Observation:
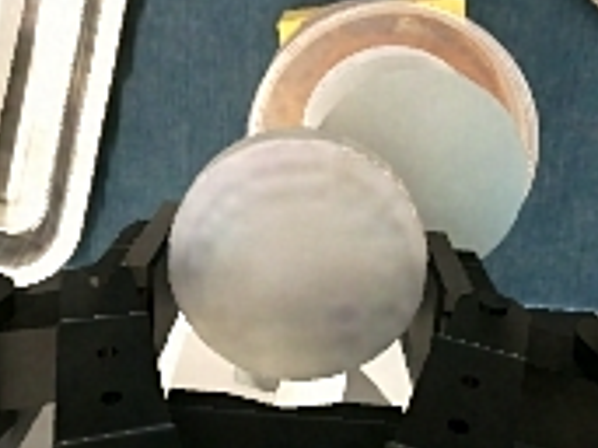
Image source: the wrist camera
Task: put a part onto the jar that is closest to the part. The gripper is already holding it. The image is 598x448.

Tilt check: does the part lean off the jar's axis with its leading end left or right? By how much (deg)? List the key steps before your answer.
Leading end at (298,245)
10 mm back along its center line: (297,265)
If it were straight, that would be at (298,265)
The difference has a component of 1.2 px left
At about 5.02 px/mm, that's 1.2 / 5.02 = 0.2 mm
Its tail end leans asin(0.2 / 10) = 1° that way, so its leading end points right
So: Right, 1°

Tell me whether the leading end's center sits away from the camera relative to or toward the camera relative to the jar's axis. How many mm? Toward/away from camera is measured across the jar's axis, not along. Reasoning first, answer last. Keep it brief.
Leading end at (298,245), jar at (415,179)
Gap along the axis ≈ 4.4 mm
Pushed straight on, it lands at (298,236)
Its miss has a component of 28.9 px away from the camera
Scale that way ≈ 4.35 px/mm
Offset = 28.9 / 4.35 = 6.6 mm
So: Away, 6.6 mm
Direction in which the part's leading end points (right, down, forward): [0.03, -0.20, 0.98]
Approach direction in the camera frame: [0.00, -0.21, 0.98]
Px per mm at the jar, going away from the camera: 4.4
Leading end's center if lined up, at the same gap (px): (419,186)
